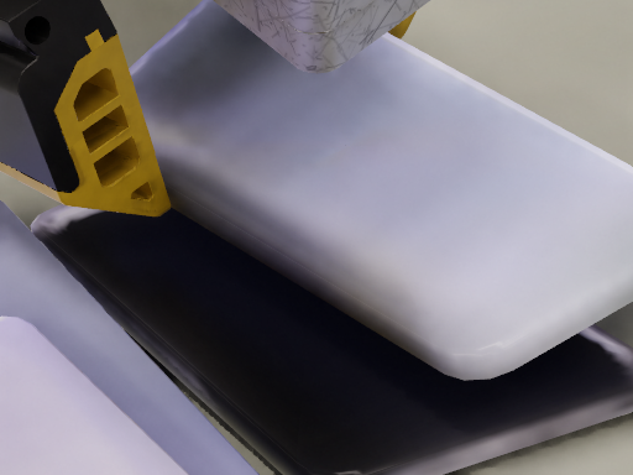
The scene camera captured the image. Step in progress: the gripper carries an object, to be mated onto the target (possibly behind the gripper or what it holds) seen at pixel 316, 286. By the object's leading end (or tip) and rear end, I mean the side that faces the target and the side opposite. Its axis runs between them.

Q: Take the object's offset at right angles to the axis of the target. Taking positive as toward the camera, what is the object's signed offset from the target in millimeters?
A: -13.7 mm

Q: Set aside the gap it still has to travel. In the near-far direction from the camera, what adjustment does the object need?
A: Move it nearer the camera.

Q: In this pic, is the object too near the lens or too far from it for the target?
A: Too far

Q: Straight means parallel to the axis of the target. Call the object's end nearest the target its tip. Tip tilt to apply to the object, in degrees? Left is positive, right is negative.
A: +9°

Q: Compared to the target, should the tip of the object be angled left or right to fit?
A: Left.

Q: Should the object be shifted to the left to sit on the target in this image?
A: Yes

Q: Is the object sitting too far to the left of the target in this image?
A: No

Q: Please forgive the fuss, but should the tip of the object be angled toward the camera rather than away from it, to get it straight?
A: Yes

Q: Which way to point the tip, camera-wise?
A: Toward the camera.

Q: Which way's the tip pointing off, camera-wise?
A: Away from the camera.
